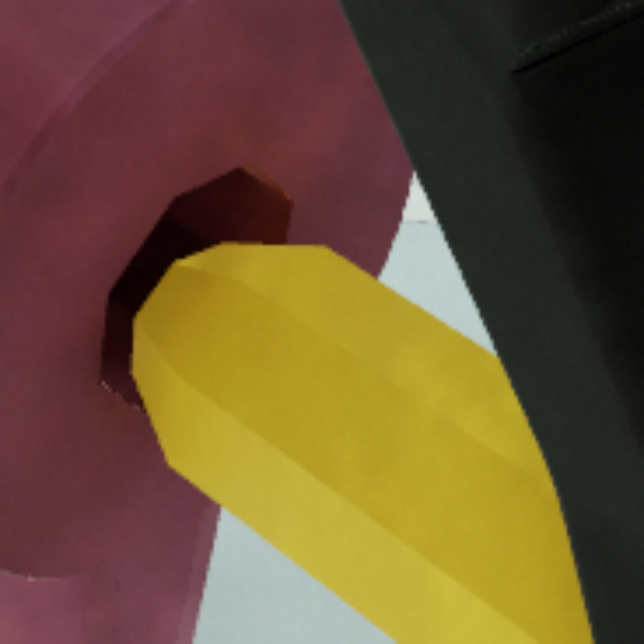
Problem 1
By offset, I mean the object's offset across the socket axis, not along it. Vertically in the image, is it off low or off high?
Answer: Low
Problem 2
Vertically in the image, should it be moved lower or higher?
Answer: Higher
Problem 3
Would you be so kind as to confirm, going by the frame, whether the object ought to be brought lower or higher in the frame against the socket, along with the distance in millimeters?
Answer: Higher, 1.9 mm
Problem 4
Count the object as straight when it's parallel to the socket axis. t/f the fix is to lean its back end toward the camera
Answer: false
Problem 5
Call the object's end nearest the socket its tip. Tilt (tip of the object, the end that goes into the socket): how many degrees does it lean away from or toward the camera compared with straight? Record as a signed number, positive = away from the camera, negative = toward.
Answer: 7°
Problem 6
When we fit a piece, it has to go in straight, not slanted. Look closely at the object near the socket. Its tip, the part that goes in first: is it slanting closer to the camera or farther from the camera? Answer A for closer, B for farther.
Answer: B
